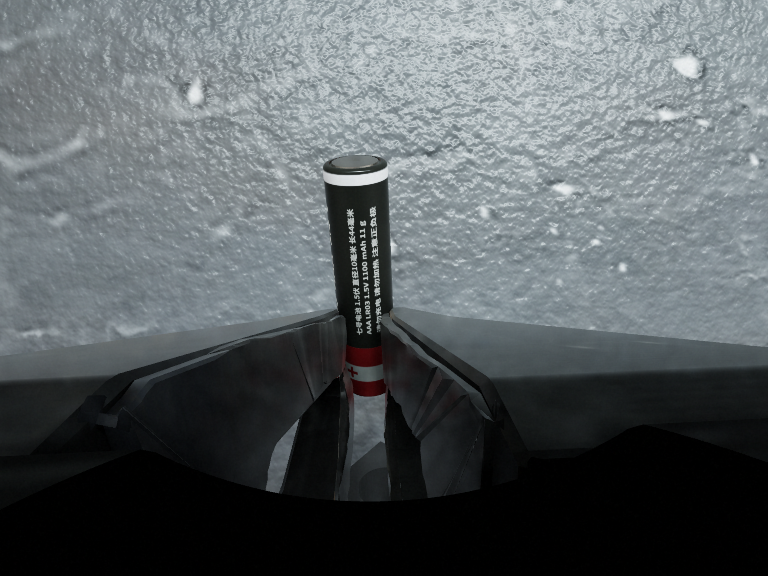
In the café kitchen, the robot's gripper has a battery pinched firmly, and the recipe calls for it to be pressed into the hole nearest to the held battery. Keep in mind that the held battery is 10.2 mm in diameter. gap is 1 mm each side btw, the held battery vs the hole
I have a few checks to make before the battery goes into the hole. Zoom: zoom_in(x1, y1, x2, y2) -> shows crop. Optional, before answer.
zoom_in(210, 130, 630, 550)
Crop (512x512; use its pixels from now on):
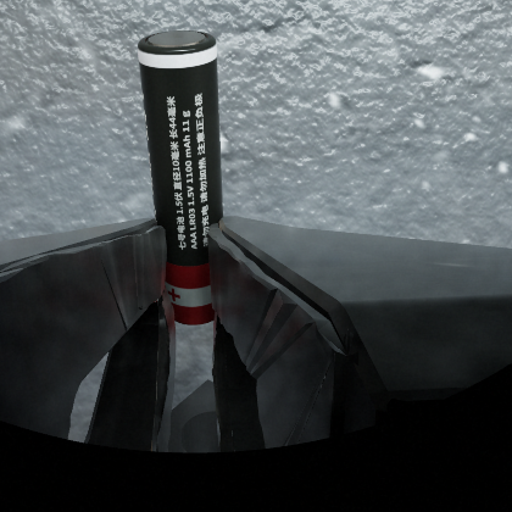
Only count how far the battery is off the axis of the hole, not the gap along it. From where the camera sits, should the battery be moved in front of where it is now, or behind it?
behind
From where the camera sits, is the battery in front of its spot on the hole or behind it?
in front
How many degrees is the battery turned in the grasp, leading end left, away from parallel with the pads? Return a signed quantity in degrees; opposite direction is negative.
0.1
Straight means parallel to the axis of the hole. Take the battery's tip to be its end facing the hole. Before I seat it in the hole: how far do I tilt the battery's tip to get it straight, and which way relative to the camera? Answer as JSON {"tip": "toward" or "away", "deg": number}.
{"tip": "toward", "deg": 6.7}
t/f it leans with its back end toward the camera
true
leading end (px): [195, 311]
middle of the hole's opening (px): [213, 434]
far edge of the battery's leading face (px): [195, 292]
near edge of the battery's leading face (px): [196, 332]
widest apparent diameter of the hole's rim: 67 px
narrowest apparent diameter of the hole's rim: 49 px
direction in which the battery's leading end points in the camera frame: [0.04, 0.88, 0.47]
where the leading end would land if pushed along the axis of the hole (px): [203, 443]
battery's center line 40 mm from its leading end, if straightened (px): [181, 64]
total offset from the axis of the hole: 2.7 mm
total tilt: 6.8°
